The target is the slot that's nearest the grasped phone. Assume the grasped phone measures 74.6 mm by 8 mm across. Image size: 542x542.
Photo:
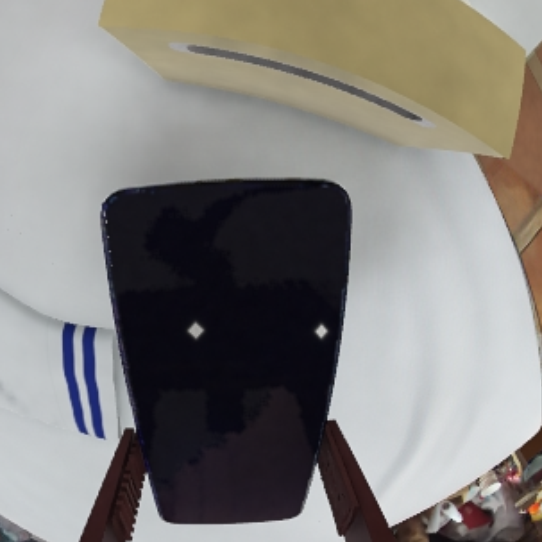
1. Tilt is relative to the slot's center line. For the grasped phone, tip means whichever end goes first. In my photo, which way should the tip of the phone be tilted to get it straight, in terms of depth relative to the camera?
Toward the camera
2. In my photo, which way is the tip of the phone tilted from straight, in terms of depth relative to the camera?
Away from the camera
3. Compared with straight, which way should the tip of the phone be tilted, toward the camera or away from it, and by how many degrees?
Toward the camera, 5°
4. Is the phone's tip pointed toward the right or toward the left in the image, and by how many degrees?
Toward the left, 16°
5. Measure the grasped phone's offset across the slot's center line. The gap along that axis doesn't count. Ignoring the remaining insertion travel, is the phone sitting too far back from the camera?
No.
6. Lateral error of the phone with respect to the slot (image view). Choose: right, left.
Left
